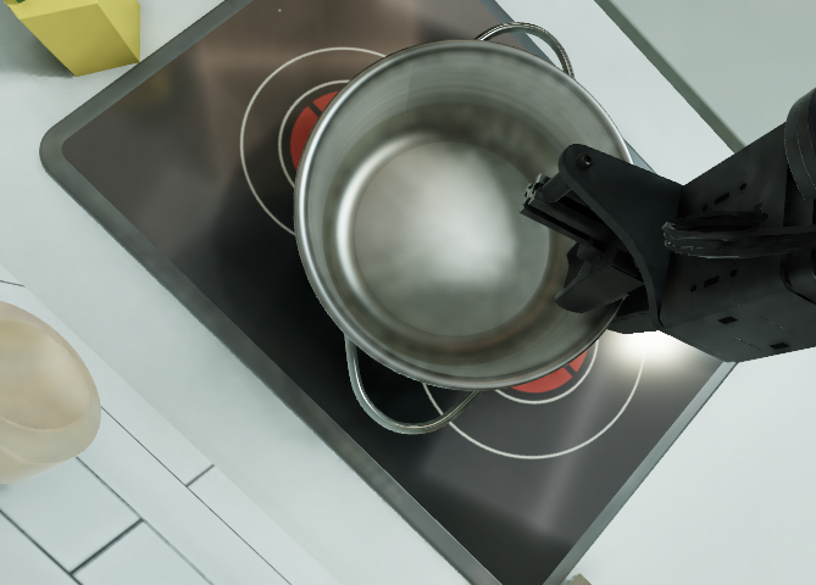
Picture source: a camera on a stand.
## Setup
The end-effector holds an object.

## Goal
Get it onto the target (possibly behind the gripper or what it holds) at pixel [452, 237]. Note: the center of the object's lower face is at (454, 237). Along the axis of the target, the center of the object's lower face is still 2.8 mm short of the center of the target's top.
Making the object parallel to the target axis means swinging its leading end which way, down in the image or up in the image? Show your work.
Leading end at (454, 237)
50 mm back along its center line: (478, 211)
If it were straight, that would be at (480, 207)
The difference has a component of 4.5 px down in the image
At about 2.85 px/mm, that's 4.5 / 2.85 = 1.6 mm
Its top leans asin(1.6 / 50) = 2° that way, so its leading end points up in the image
Final answer: down

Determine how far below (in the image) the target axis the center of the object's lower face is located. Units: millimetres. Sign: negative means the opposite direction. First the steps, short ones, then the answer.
Leading end at (454, 237), target at (452, 237)
Gap along the axis ≈ 2.8 mm
Pushed straight on, it lands at (453, 239)
Its miss has a component of 1.8 px down in the image
Scale that way ≈ 2.26 px/mm
Offset = 1.8 / 2.26 = 0.8 mm
Final answer: 0.8

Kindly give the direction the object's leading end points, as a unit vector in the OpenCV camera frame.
[-0.18, 0.08, 0.98]

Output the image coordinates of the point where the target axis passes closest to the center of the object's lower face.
(453, 235)
